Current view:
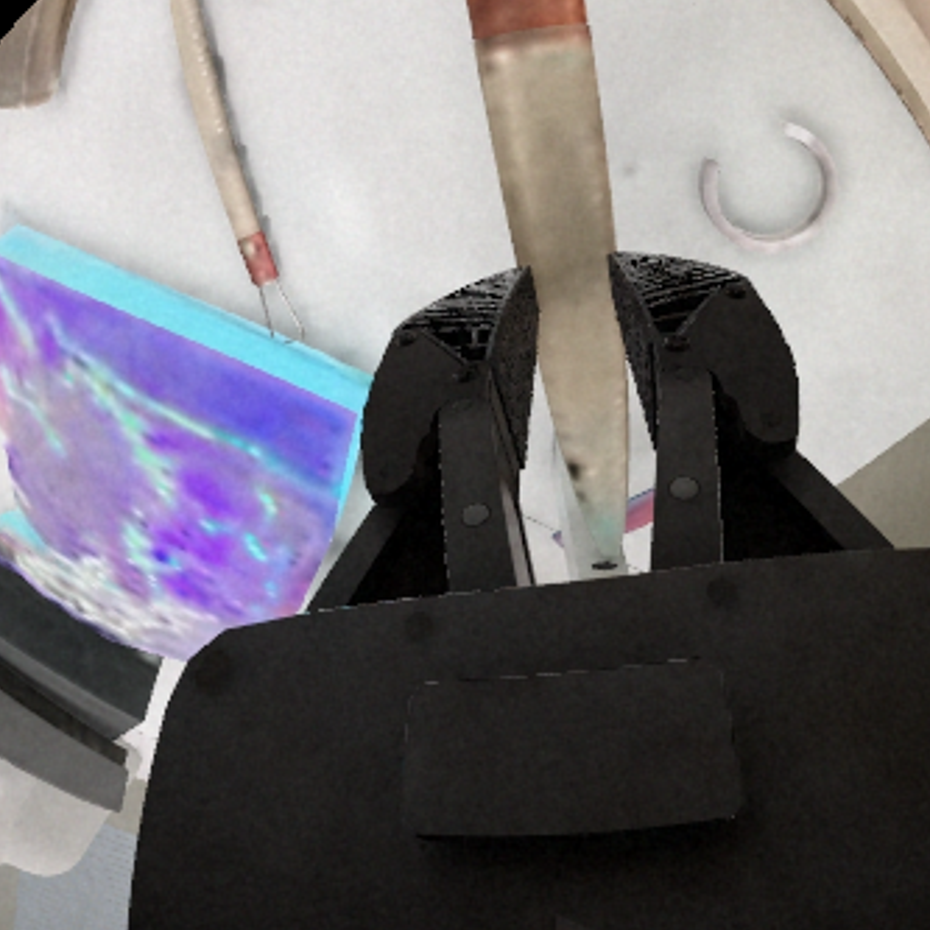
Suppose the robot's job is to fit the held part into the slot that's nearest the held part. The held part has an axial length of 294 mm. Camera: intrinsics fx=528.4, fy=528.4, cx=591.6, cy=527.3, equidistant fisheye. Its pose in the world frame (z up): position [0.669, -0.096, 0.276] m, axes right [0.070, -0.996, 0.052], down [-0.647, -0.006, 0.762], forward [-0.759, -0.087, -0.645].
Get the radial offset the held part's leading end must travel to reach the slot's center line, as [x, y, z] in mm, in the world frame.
[0.0, 3.2, 1.8]

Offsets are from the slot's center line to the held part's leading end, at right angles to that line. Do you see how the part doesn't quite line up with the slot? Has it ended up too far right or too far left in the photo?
It's ended up too far right.

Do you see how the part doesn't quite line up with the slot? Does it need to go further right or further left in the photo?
It needs to go further left.

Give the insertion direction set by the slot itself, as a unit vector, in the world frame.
[-1.00, 0.00, 0.00]

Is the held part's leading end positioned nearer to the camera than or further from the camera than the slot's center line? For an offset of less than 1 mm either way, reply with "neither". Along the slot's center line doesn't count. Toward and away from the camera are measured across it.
Further

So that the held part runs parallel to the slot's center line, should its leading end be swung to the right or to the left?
Left

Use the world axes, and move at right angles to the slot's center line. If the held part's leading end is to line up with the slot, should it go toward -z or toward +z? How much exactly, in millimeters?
+z, 1.8 mm

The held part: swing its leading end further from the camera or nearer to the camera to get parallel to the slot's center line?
Nearer

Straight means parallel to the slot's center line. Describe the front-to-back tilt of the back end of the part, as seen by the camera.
Leaning toward the camera

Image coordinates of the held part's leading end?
[611, 559]

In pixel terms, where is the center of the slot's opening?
[604, 566]

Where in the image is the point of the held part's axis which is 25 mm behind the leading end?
[606, 525]

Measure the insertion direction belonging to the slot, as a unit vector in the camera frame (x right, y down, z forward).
[-0.07, 0.65, 0.76]

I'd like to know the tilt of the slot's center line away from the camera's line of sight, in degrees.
37°

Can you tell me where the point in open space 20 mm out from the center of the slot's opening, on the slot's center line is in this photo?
[608, 538]

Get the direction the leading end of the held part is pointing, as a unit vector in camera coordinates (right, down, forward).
[0.11, 0.64, 0.76]

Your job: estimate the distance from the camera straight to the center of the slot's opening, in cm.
24.5 cm

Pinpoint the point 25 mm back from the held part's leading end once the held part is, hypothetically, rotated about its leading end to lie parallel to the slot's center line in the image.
[617, 524]

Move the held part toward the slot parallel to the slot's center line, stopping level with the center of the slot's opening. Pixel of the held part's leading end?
[611, 563]
